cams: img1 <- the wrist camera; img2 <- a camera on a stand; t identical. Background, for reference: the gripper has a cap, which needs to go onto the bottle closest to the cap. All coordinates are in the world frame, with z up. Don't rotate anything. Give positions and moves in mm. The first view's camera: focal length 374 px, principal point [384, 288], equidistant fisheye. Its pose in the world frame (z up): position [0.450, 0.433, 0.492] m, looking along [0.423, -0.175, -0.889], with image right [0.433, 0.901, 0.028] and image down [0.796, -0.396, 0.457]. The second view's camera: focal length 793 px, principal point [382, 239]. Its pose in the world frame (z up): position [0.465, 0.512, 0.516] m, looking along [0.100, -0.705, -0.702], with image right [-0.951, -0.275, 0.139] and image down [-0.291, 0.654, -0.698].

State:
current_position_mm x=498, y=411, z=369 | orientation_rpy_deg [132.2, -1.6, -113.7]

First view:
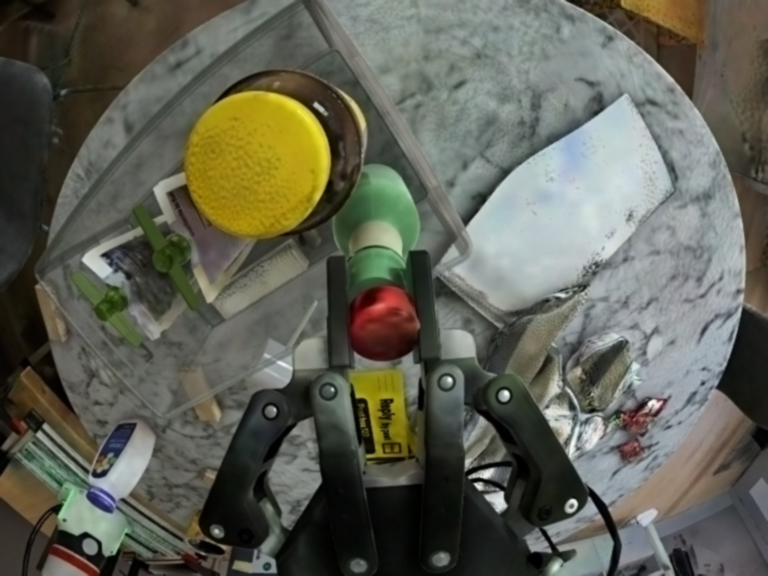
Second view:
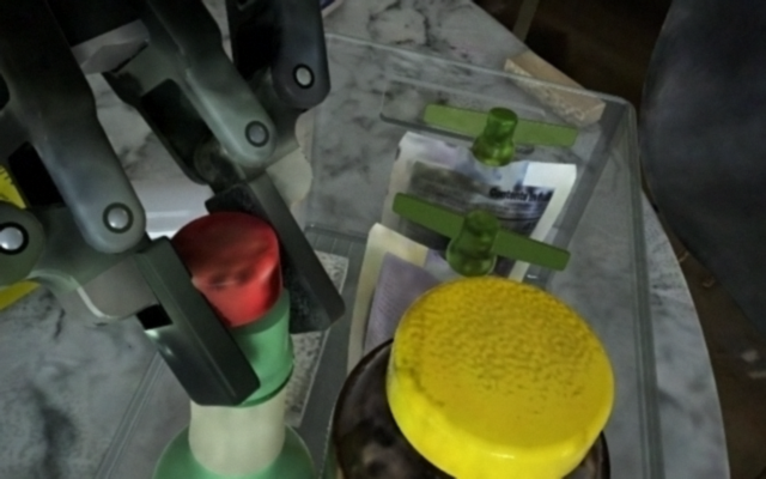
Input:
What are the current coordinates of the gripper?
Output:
x=498, y=411, z=369

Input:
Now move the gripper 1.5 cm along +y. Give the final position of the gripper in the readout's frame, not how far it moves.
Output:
x=498, y=426, z=369
